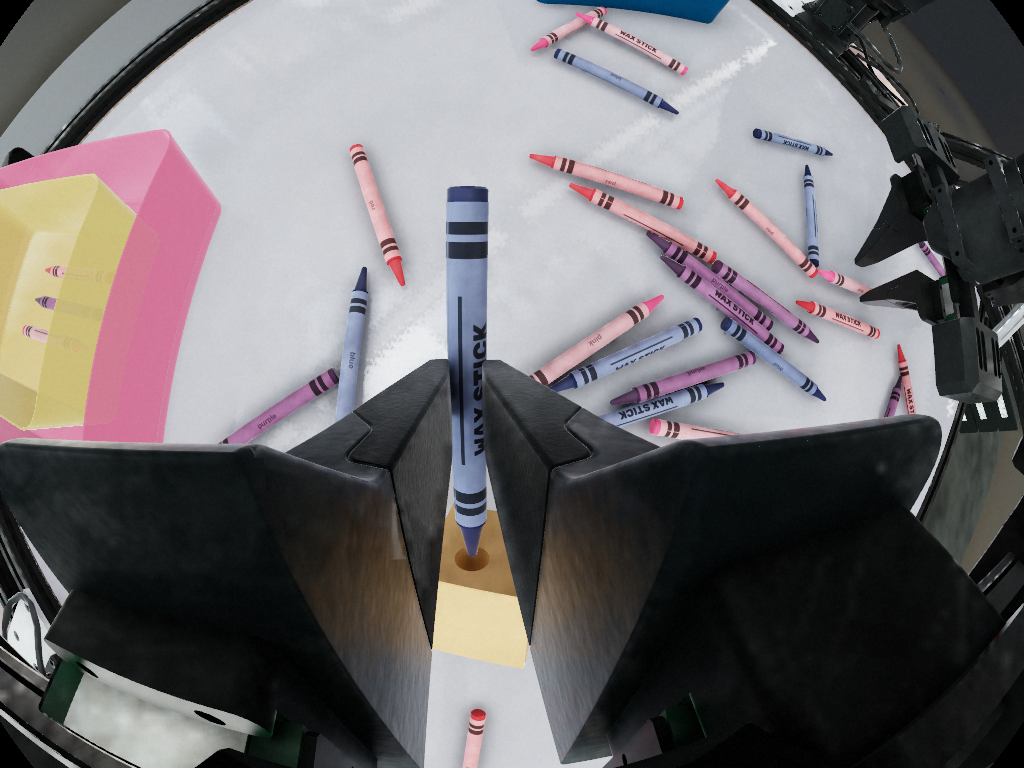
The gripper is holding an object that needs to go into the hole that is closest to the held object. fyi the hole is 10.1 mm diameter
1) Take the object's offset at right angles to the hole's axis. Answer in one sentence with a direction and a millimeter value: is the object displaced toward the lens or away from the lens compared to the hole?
It is displaced 2.5 mm toward the lens.

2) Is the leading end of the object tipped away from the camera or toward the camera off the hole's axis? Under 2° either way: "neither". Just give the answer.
neither

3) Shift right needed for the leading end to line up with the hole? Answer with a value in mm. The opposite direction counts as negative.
-0.2
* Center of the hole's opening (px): (472, 558)
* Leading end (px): (472, 554)
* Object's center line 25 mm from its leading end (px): (469, 484)
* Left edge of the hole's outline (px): (454, 558)
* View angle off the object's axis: 44°
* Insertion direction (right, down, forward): [-0.03, 0.92, 0.40]
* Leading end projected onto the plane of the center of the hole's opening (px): (472, 564)
